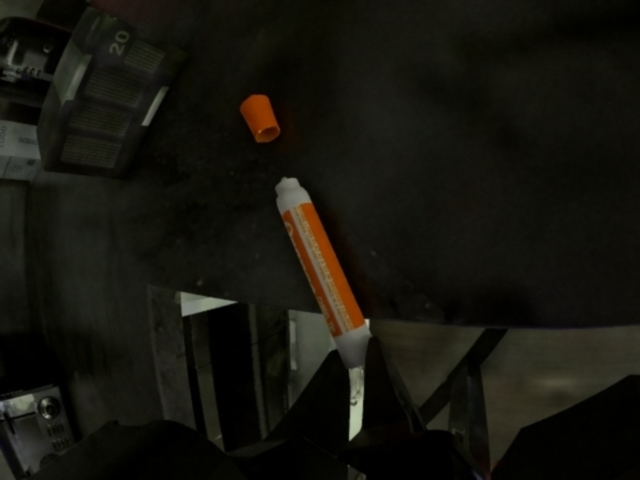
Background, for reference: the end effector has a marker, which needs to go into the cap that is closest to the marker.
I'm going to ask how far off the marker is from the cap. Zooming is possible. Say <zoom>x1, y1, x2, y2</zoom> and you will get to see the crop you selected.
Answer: <zoom>200, 90, 380, 270</zoom>
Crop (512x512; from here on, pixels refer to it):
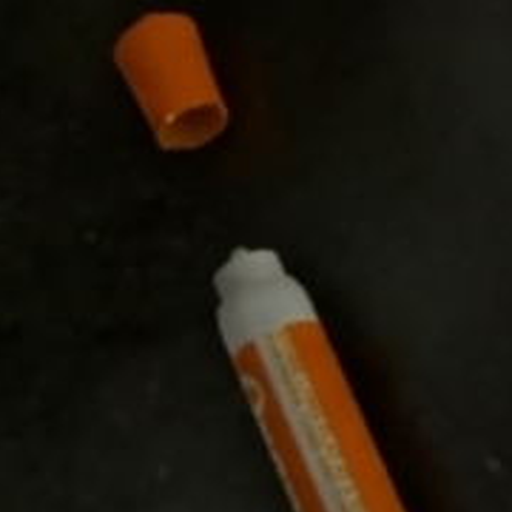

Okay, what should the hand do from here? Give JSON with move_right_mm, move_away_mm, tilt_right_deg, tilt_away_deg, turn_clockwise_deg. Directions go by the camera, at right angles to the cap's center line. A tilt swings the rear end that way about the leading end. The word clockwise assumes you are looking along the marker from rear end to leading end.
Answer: {"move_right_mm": 1.6, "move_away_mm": 1.9, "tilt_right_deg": 1, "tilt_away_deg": 0, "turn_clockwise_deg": 0}

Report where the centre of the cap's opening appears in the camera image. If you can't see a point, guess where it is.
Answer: (192, 127)

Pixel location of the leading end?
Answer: (237, 249)

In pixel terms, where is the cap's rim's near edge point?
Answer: (185, 110)

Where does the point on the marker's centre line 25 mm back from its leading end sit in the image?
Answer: (289, 369)

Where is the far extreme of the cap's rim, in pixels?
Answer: (199, 143)

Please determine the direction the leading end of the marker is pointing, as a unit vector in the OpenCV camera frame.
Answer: [-0.40, -0.90, 0.19]

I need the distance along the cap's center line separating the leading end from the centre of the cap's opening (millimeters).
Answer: 29.4

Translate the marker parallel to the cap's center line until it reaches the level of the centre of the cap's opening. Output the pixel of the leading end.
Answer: (183, 126)

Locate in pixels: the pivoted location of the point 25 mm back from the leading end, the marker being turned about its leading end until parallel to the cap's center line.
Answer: (290, 369)
